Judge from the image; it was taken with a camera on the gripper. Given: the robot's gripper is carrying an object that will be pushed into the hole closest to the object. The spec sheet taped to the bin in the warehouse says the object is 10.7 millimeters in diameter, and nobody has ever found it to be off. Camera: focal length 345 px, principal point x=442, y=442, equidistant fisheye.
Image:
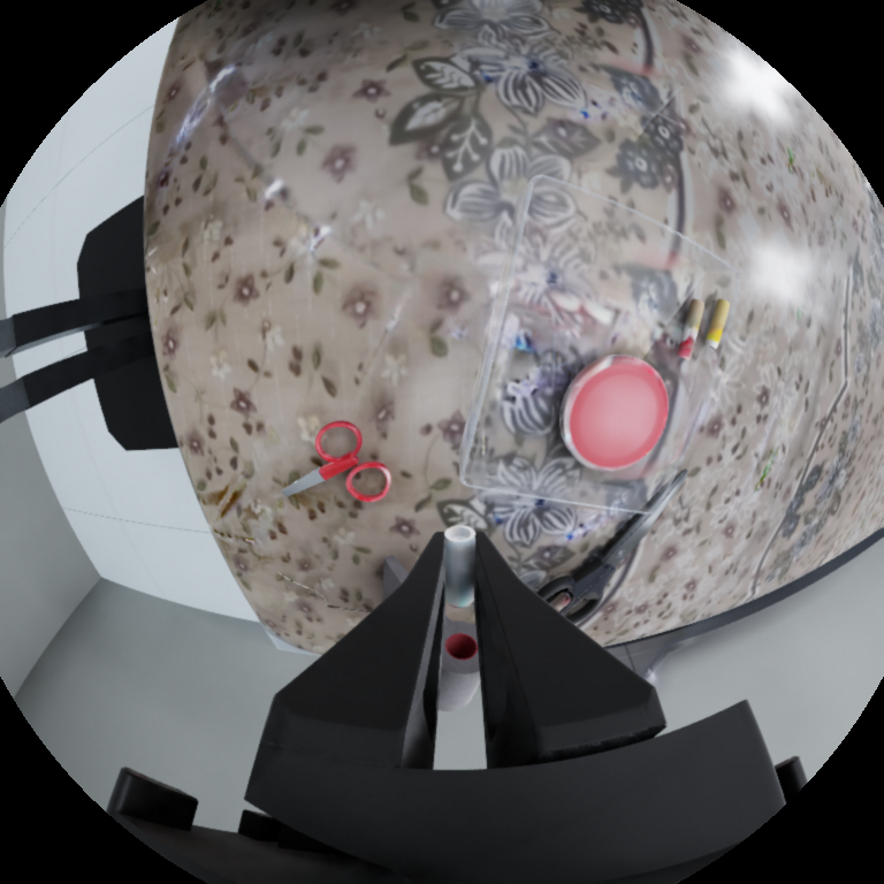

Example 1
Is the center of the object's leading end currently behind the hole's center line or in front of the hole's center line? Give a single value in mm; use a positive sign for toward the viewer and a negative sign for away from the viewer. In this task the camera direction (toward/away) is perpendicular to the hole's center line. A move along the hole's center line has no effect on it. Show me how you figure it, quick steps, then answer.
Leading end at x=459, y=598, hole at x=461, y=646
Gap along the axis ≈ 23.7 mm
Pushed straight in, it lands at x=449, y=634
Its miss has a component of 7.7 px away from the viewer
Scale that way ≈ 2.05 px/mm
Offset = 7.7 / 2.05 = 3.8 mm
Answer: -3.8
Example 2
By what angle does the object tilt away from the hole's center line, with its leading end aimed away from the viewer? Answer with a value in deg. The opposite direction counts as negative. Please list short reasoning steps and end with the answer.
If it were straight, the object would be seen about 41° from end-on
It's seen about 44° from end-on
Its rear end leans 44 - 41 = 3° away from the viewer, so its leading end points toward the viewer
Answer: -3
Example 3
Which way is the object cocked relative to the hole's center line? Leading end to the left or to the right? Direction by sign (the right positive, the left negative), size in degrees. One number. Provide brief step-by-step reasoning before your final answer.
Leading end at x=459, y=598
20 mm back along its center line: x=459, y=554
If it were straight, that would be at x=470, y=558
The difference has a component of 11.2 px to the left
At about 3.2 px/mm, that's 11.2 / 3.2 = 3.5 mm
Its rear end leans asin(3.5 / 20) = 10° that way, so its leading end points to the right
Answer: 10
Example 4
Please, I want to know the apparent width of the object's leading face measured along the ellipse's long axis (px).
31
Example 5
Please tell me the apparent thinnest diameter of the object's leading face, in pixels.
21
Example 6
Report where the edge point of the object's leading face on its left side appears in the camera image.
x=444, y=596
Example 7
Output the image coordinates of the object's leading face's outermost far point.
x=463, y=588
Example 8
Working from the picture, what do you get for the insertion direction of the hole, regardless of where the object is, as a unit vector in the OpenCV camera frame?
[-0.13, 0.90, 0.41]
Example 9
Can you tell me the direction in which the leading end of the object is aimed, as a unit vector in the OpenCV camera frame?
[0.02, 0.94, 0.33]
